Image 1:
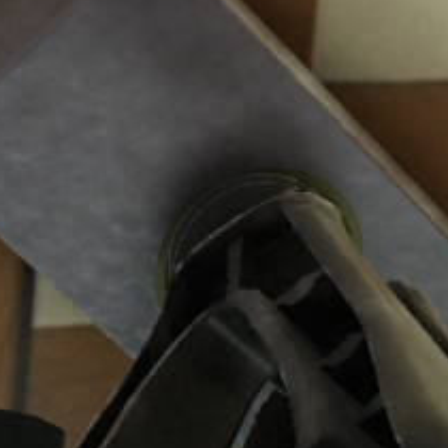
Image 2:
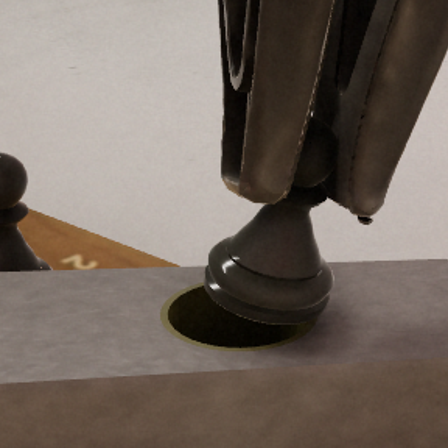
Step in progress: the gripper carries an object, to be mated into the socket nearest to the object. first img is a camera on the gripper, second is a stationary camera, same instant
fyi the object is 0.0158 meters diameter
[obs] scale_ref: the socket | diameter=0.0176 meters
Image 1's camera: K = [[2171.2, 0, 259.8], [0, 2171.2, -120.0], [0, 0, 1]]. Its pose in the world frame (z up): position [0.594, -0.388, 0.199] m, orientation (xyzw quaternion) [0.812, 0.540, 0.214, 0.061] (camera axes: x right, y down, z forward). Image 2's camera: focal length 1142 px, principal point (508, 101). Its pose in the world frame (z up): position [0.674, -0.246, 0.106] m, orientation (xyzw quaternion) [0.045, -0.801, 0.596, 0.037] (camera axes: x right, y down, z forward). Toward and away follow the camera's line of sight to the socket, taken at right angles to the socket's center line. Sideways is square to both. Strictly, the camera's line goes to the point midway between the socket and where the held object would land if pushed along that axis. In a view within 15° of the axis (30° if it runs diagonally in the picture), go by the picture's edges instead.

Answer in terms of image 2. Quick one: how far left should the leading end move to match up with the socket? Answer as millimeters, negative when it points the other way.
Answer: 3.0
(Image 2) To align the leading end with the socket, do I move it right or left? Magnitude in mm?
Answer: Left, 3.0 mm
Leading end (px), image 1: (255, 257)
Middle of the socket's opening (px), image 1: (260, 265)
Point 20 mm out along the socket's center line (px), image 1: (329, 386)
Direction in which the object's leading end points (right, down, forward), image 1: [-0.20, -0.18, 0.96]
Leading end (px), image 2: (265, 293)
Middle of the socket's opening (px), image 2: (240, 312)
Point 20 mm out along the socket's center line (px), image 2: (247, 164)
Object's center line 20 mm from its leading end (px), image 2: (304, 148)
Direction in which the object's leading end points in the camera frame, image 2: [-0.29, 0.92, 0.27]
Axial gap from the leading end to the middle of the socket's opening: 3.0 mm
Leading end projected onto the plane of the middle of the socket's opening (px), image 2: (264, 314)
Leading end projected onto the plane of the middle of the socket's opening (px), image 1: (246, 241)
